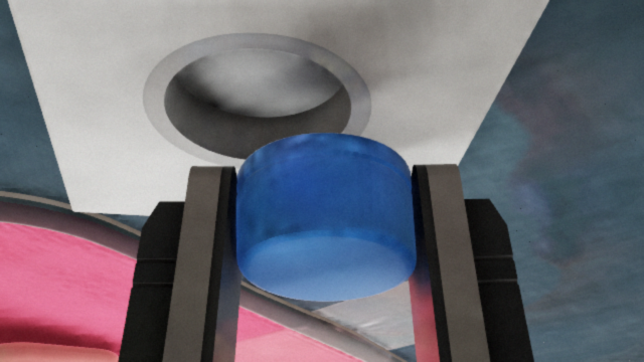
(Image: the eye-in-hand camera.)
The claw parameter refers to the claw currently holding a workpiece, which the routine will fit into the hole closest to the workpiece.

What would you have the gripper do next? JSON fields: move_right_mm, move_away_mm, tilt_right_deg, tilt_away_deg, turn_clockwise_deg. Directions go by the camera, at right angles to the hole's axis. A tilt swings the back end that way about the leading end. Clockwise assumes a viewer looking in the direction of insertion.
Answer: {"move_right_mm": -11.5, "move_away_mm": -2.7, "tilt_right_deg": 0, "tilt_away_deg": -1, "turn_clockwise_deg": 0}
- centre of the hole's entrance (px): (258, 110)
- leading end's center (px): (324, 179)
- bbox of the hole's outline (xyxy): [163, 48, 351, 160]
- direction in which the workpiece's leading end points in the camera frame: [-0.01, -0.86, 0.51]
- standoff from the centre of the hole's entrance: 12.4 mm
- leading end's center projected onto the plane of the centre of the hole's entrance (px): (323, 120)
